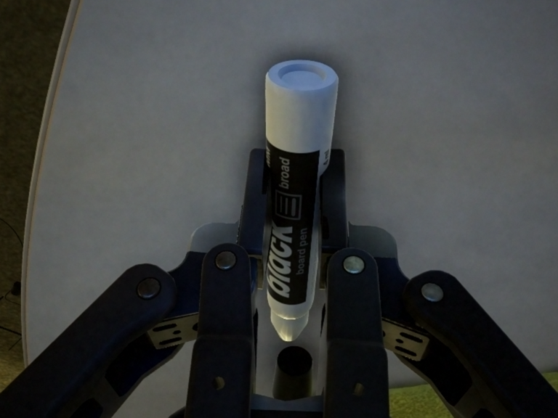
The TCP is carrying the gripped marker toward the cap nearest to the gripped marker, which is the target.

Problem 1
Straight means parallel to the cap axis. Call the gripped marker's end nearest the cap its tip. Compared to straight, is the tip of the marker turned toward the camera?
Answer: No
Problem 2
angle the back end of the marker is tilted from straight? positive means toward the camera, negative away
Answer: +2°
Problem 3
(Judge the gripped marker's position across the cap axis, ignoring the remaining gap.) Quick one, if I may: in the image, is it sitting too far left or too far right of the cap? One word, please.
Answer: left
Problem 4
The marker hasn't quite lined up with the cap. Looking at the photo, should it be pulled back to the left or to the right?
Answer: It should be pulled back to the right.
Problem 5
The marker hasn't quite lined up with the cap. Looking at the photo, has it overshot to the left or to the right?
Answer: It has overshot to the left.
